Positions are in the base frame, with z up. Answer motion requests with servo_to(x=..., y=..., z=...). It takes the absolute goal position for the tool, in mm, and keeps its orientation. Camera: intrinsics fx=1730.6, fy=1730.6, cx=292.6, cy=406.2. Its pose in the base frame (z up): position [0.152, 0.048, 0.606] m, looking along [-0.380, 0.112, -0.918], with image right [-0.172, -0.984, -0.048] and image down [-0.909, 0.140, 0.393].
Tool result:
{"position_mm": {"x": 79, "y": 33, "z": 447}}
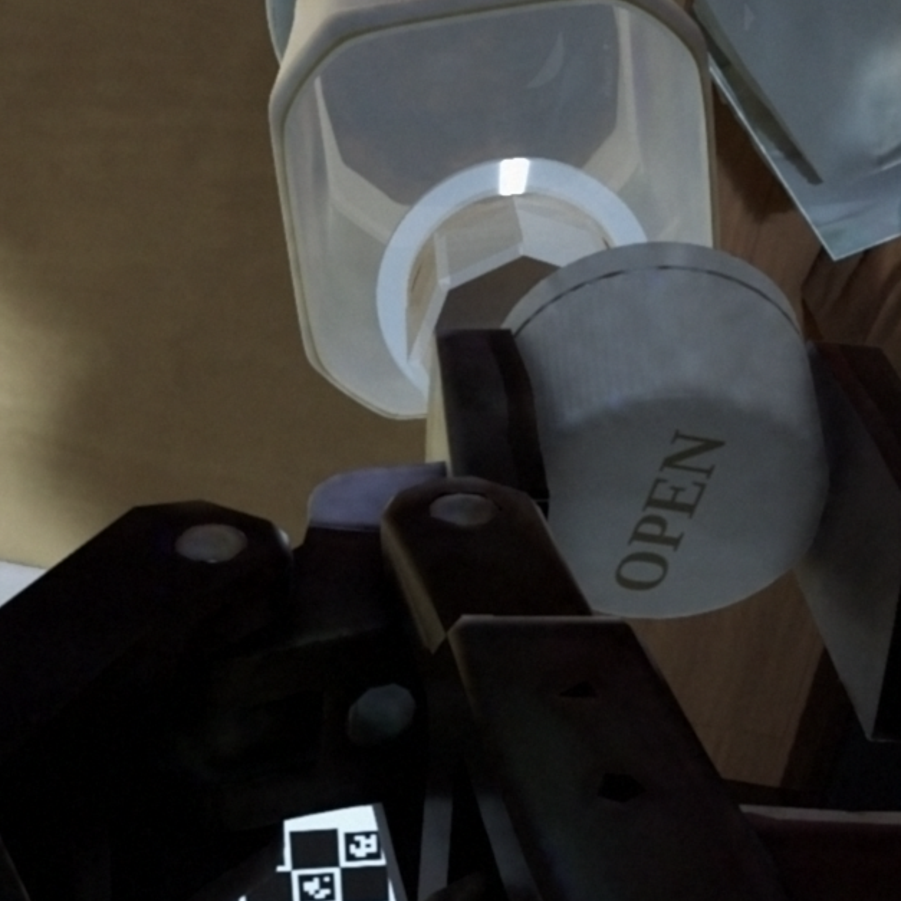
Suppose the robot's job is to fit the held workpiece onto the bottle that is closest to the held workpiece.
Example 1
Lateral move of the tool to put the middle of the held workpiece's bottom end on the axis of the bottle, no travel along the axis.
servo_to(x=78, y=44, z=447)
